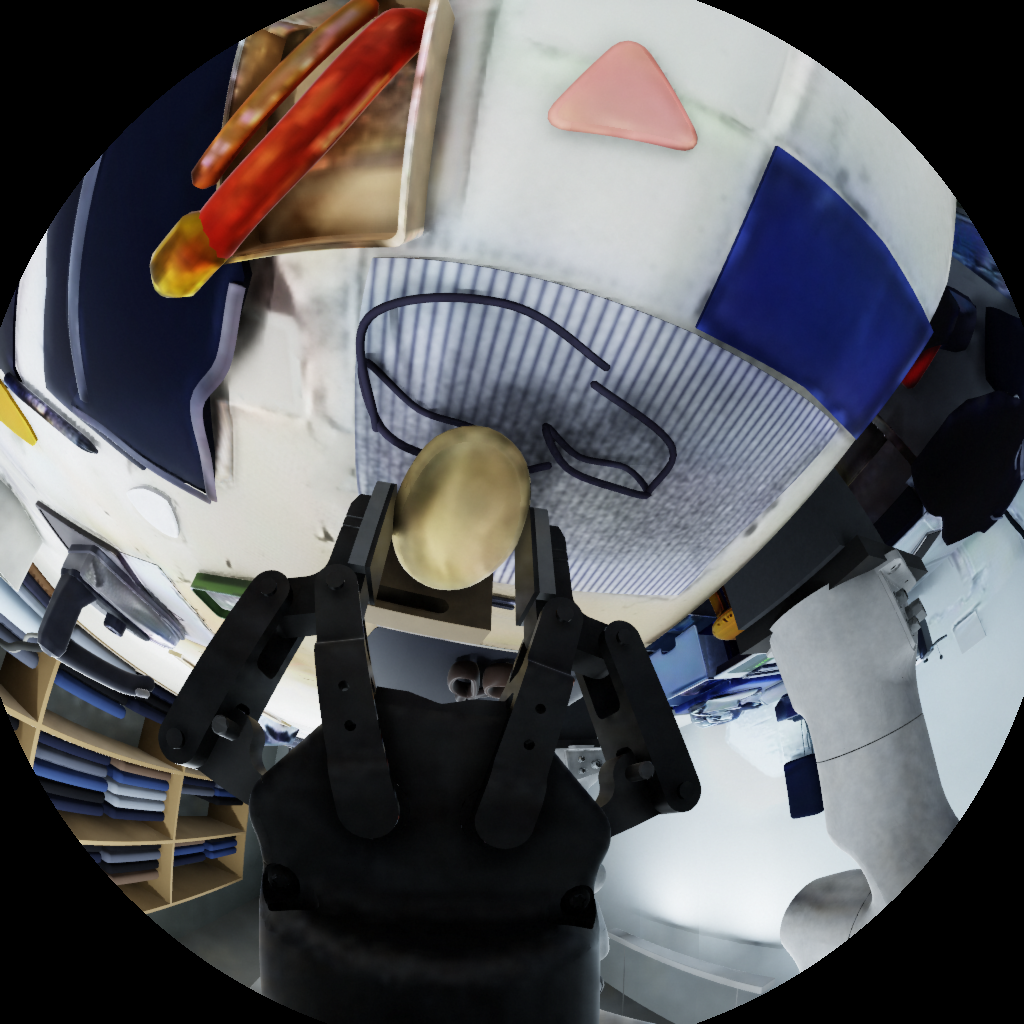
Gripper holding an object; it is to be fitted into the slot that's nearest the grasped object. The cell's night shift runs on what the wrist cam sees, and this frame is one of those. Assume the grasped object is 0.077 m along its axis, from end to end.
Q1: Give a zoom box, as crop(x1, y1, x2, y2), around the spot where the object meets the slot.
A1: crop(290, 440, 560, 710)
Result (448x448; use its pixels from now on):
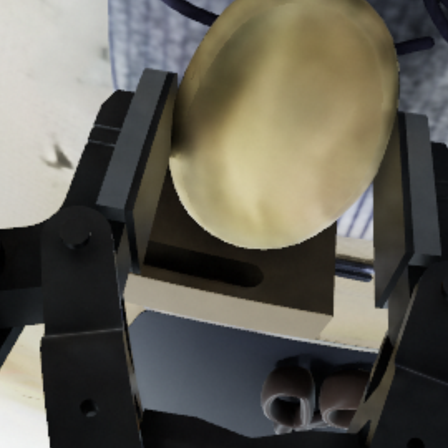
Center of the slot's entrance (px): (193, 263)
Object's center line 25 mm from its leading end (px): (263, 177)
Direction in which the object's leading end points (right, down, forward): [-0.34, 0.74, 0.58]
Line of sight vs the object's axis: 39.9 deg
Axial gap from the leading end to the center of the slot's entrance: 10.2 mm
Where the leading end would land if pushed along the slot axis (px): (234, 261)

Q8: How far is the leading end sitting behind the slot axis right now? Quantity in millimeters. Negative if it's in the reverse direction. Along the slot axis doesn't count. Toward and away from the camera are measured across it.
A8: 4.8

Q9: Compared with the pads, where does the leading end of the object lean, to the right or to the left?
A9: Left

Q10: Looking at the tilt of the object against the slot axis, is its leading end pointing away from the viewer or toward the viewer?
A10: Toward

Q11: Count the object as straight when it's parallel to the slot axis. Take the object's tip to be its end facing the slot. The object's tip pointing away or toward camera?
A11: toward
